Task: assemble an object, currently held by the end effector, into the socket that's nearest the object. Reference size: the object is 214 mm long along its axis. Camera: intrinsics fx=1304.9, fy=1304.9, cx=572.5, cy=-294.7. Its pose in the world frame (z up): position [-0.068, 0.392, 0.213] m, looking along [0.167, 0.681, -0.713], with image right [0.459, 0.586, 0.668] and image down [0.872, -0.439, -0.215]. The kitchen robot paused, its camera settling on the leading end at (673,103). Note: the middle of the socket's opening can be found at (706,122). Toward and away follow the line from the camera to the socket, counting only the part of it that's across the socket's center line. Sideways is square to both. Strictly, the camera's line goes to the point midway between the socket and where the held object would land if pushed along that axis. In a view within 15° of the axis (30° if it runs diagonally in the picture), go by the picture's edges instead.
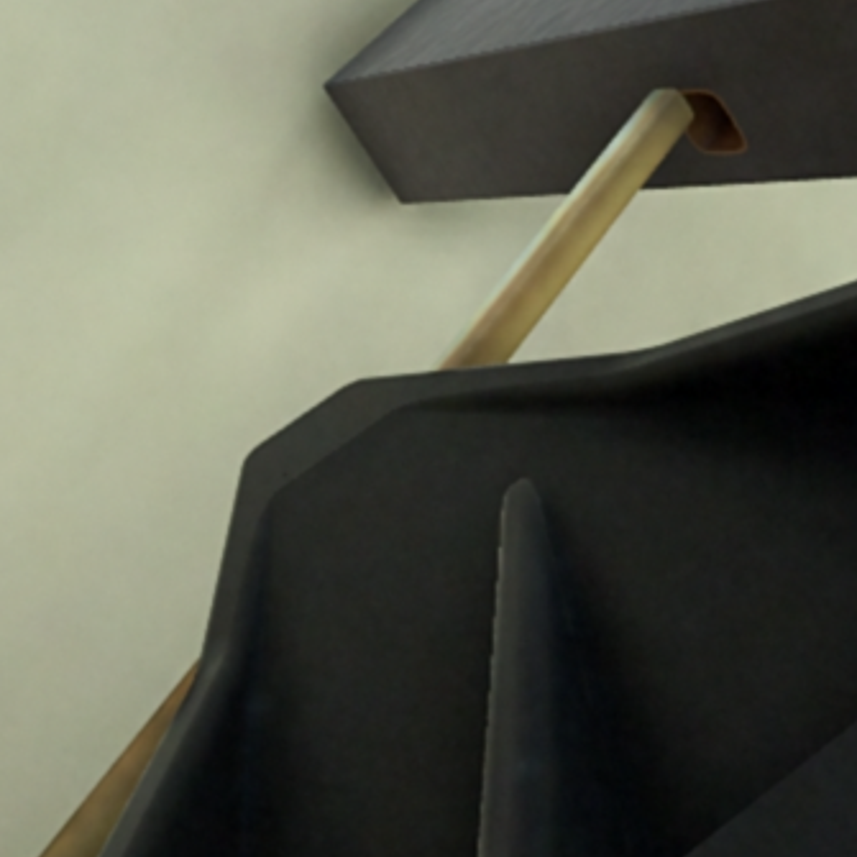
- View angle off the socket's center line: 55°
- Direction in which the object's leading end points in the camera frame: [0.59, -0.49, 0.64]
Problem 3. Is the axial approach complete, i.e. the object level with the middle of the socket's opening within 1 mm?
Yes
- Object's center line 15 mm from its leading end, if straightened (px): (591,202)
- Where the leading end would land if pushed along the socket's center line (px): (677,98)
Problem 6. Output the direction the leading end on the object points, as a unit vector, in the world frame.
[-0.05, 1.00, 0.04]
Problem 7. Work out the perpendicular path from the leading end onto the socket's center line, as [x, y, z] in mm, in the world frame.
[3.0, 0.0, 2.4]
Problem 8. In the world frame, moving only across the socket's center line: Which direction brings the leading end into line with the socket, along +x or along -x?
+x
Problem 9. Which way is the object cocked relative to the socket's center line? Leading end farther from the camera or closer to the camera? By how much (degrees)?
3° closer
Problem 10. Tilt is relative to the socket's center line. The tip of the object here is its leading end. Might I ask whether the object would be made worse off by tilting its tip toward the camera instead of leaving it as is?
Yes
